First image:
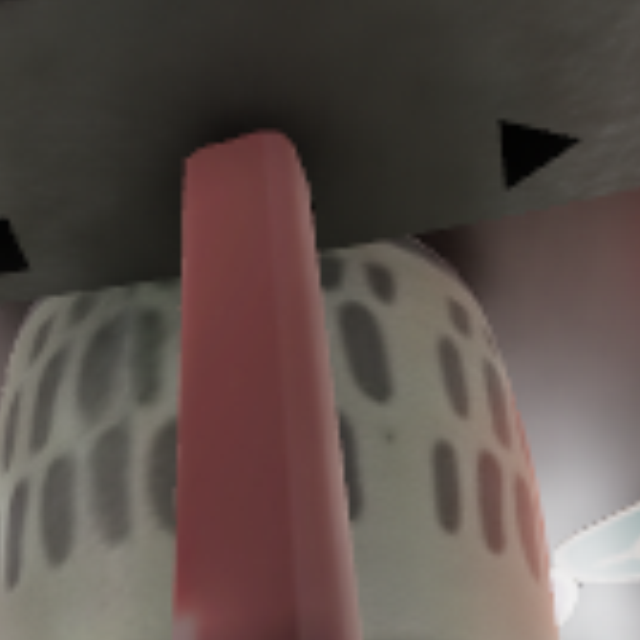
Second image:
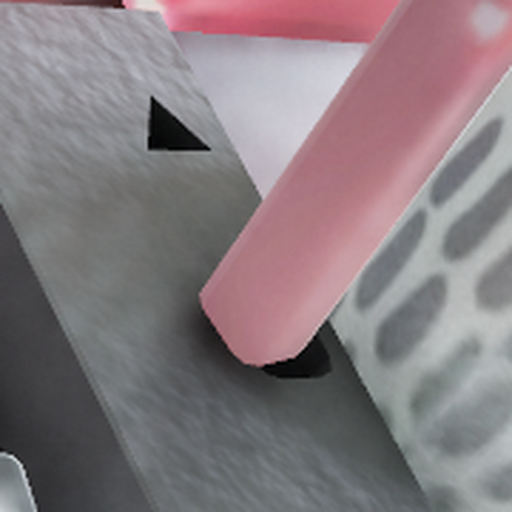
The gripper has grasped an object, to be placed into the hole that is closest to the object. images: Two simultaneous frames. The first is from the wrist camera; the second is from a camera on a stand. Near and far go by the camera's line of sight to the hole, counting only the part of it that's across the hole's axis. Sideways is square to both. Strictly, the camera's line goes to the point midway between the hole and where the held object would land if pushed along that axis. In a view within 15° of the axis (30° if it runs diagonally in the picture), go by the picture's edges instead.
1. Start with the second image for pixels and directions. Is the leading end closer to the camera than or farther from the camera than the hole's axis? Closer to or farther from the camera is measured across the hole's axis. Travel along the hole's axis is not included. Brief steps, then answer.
The second image: leading end at [251, 321], hole at [278, 332]
The first image: leading end at [246, 180], hole at [250, 205]
Let g be the gap along the axis, d the offset away from the second image's camera, and s the offset to the right in the second image
s ≈ -4.4 mm
In the second image it looks -1.5 mm out along the axis: 0.8 g + 0.6 d = -1.5
In the first image it looks -0.3 mm across the axis (right is positive): 0.66 d - 0.75 s = -0.3
Solving: g = 2.2 mm, d = -5.5 mm
Answer: closer
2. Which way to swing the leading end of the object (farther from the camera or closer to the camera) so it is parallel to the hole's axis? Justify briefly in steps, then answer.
Leading end at [251, 321]
50 mm back along its center line: [396, 118]
If it were straight, that would be at [424, 120]
The difference has a component of 15.2 px closer to the camera
At about 3.53 px/mm, that's 15.2 / 3.53 = 4.3 mm
Its back end leans asin(4.3 / 50) = 5° that way, so its leading end points farther from the camera
Answer: closer
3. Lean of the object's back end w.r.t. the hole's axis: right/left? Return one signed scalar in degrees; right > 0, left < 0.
-4
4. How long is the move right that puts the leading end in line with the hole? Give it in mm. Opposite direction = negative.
4.4
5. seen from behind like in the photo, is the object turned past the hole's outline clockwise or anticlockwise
anticlockwise
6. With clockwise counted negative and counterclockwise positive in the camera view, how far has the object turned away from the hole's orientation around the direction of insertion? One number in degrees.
+6°
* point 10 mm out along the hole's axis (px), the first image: [253, 251]
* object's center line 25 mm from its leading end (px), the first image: [252, 291]
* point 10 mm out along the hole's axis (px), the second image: [310, 295]
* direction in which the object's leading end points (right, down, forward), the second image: [-0.40, 0.61, 0.68]
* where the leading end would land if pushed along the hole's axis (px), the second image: [244, 330]
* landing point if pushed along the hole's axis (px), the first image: [245, 169]
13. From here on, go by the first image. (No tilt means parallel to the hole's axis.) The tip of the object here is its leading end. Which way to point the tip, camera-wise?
Toward the camera.
